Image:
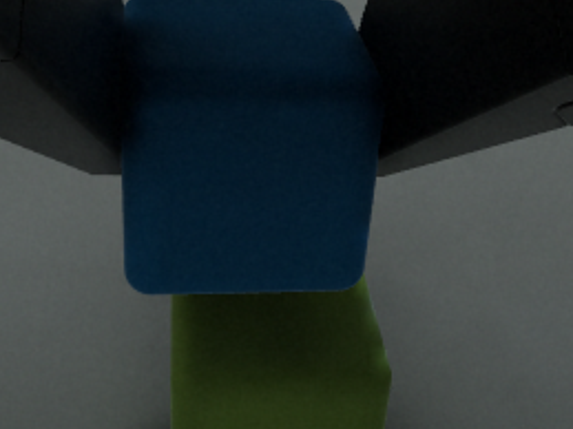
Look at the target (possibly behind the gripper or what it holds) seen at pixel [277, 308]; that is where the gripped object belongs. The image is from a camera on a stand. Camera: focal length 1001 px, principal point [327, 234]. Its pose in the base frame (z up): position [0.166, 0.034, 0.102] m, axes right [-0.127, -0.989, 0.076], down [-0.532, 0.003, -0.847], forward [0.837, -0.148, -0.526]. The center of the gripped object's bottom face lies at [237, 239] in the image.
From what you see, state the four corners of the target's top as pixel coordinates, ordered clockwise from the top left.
[176, 255], [360, 254], [392, 369], [176, 374]

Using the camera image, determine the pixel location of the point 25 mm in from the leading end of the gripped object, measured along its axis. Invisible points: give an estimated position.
[246, 42]

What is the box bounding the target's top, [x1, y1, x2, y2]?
[176, 254, 392, 374]

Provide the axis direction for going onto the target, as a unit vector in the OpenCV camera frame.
[-0.08, 0.85, 0.53]

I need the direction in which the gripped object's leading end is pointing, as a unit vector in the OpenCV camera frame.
[-0.09, 0.84, 0.53]

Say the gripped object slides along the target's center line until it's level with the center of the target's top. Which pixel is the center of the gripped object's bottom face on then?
[235, 314]

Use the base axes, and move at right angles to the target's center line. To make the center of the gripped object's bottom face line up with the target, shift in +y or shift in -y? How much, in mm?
-y, 5.4 mm

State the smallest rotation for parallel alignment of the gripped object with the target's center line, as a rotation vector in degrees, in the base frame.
[-1, 0, 0]

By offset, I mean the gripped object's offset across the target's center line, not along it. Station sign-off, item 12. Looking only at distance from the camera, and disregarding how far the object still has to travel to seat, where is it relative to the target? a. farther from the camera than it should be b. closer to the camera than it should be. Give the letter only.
b

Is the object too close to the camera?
Yes.

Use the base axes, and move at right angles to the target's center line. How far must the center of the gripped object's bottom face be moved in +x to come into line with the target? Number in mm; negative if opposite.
+1.1

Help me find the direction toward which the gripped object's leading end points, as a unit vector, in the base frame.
[0.01, 0.01, -1.00]

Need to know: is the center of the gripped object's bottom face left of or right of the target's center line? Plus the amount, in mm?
left, 5.3 mm

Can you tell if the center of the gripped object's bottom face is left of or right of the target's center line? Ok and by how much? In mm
left, 5.3 mm

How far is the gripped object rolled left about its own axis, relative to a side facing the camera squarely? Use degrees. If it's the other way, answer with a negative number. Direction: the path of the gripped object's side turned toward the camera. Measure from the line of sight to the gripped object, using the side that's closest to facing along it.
-6
